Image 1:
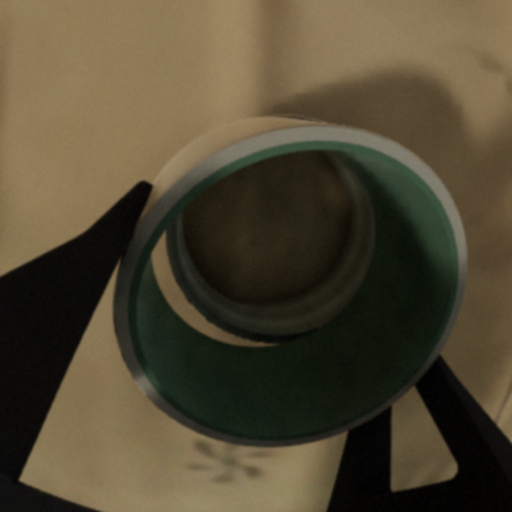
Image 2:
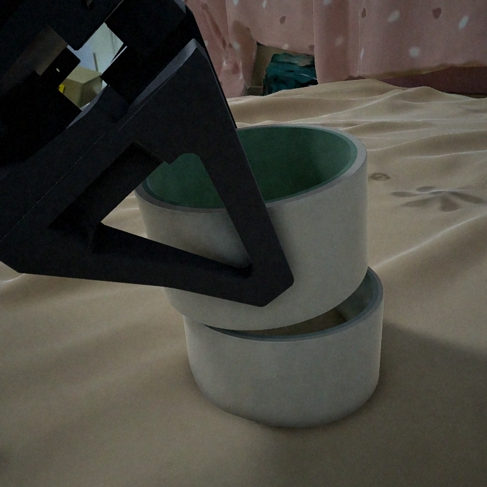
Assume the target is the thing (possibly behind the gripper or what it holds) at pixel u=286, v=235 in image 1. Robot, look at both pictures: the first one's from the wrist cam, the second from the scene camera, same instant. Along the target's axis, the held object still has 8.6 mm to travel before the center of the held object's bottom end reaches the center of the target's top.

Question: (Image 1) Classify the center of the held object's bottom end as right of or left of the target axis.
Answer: left

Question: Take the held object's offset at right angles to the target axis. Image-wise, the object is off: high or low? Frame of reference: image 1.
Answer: Low

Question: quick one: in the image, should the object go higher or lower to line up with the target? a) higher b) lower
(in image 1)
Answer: a

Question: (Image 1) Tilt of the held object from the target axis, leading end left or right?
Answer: left

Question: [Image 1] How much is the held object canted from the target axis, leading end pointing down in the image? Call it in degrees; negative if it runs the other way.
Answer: -8

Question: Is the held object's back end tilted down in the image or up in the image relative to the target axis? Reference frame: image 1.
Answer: down
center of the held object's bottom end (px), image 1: (269, 249)
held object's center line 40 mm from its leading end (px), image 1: (303, 306)
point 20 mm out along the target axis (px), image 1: (299, 246)
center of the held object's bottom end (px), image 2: (262, 261)
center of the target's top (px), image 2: (280, 283)
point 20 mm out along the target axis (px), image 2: (278, 240)
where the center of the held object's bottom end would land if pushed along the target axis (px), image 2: (263, 279)
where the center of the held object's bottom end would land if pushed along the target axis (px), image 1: (265, 244)
